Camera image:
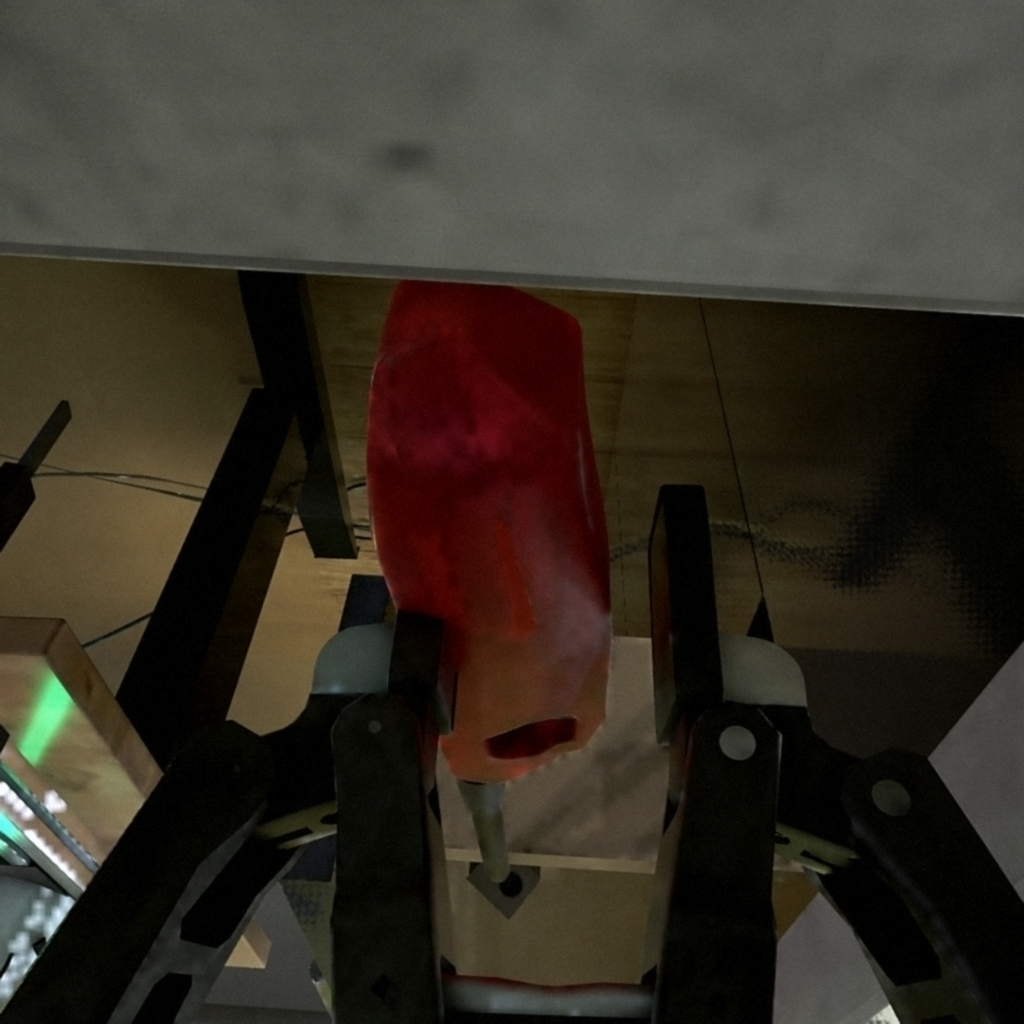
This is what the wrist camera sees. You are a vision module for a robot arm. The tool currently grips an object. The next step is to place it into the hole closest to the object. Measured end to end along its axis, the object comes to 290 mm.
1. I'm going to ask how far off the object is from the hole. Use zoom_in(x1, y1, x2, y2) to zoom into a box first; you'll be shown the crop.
zoom_in(460, 820, 560, 920)
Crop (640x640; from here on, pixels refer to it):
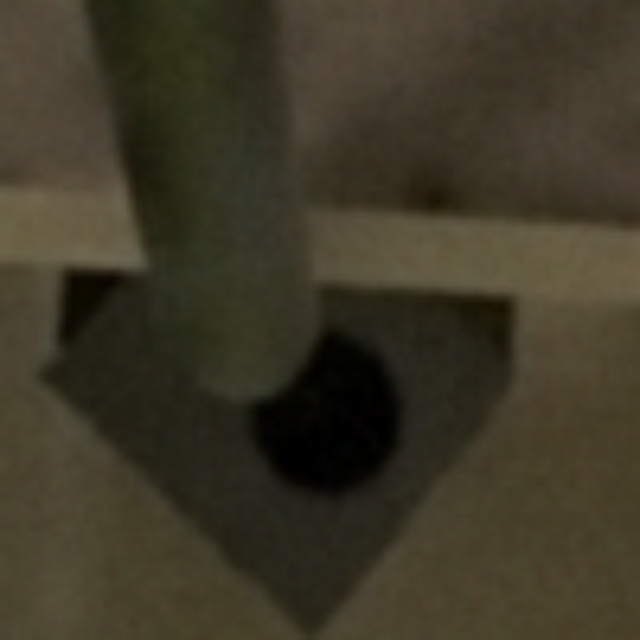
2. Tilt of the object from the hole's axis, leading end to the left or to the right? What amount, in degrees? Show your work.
Leading end at [239, 316]
50 mm back along its center line: [211, 120]
If it were straight, that would be at [225, 262]
The difference has a component of 15.7 px to the left
At about 18.33 px/mm, that's 15.7 / 18.33 = 0.9 mm
Its rear end leans asin(0.9 / 50) = 1° that way, so its leading end points to the right
Answer: 1° right
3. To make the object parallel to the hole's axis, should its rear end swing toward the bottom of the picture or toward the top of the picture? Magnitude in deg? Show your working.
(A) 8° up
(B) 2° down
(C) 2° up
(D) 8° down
Leading end at [239, 316]
50 mm back along its center line: [211, 120]
If it were straight, that would be at [225, 262]
The difference has a component of 142.8 px toward the top of the picture
At about 19.82 px/mm, that's 142.8 / 19.82 = 7.2 mm
Its rear end leans asin(7.2 / 50) = 8° that way, so its leading end points toward the bottom of the picture
Answer: D
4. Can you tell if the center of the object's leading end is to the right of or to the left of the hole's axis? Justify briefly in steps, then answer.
Leading end at [239, 316], hole at [324, 408]
Gap along the axis ≈ 154.4 mm
Pushed straight in, it lands at [266, 417]
Its miss has a component of 57.4 px to the left
Scale that way ≈ 11.17 px/mm
Offset = 57.4 / 11.17 = 5.1 mm
Answer: left
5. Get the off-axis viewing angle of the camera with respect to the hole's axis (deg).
2
